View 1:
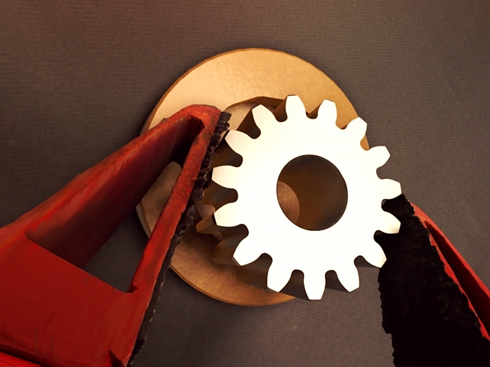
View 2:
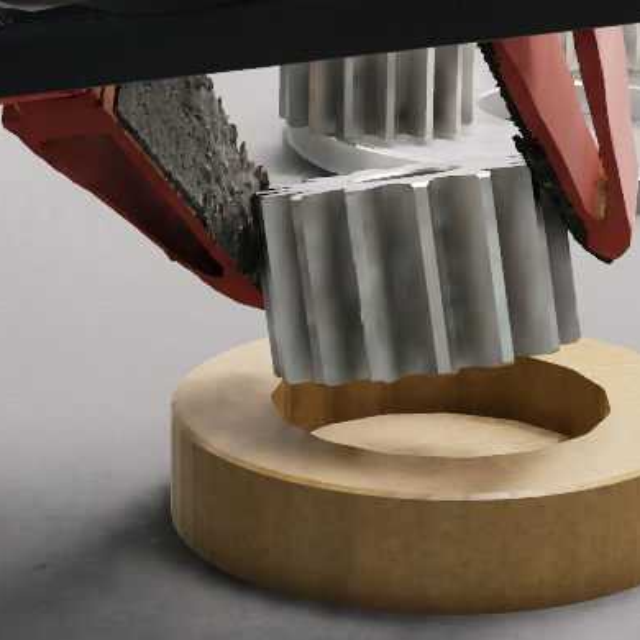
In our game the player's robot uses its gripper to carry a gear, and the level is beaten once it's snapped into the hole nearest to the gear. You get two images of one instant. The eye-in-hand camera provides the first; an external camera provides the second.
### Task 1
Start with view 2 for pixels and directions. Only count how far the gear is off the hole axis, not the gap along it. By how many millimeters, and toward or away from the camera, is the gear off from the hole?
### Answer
9 mm toward the camera.
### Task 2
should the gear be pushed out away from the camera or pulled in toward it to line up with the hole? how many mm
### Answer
pushed out away from the camera, 9 mm
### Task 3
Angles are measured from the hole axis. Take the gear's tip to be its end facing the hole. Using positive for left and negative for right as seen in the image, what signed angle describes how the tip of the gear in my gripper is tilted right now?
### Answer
-8.9°
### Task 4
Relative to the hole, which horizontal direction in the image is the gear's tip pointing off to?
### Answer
Right
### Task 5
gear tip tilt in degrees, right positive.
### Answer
8.9
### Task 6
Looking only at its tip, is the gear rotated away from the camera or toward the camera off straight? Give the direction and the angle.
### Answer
Toward the camera, 10.1°
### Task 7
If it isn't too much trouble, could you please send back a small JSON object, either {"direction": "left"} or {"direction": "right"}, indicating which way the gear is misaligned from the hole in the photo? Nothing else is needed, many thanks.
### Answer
{"direction": "left"}
